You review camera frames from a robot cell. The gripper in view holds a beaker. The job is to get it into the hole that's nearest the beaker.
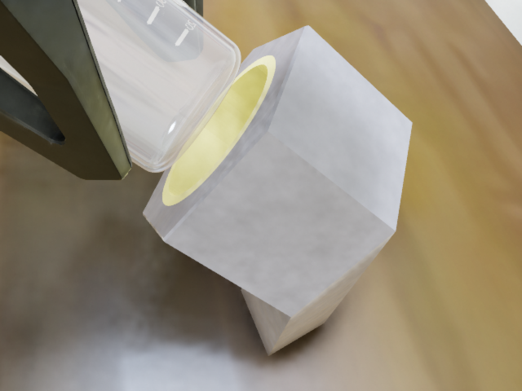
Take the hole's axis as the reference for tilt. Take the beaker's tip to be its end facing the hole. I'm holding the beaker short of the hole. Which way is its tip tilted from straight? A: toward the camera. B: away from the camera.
A
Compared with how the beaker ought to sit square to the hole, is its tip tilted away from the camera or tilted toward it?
Toward it
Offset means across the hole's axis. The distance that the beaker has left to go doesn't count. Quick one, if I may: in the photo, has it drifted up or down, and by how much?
Up, 0.7 mm
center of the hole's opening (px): (215,129)
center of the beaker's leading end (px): (202,116)
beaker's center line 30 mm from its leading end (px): (104,45)
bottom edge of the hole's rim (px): (169,192)
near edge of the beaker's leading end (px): (210,122)
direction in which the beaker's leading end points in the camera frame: [0.78, 0.54, 0.31]
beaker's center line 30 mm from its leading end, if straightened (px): (105,43)
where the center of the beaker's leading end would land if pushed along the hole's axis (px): (217,127)
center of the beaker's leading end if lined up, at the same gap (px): (200,118)
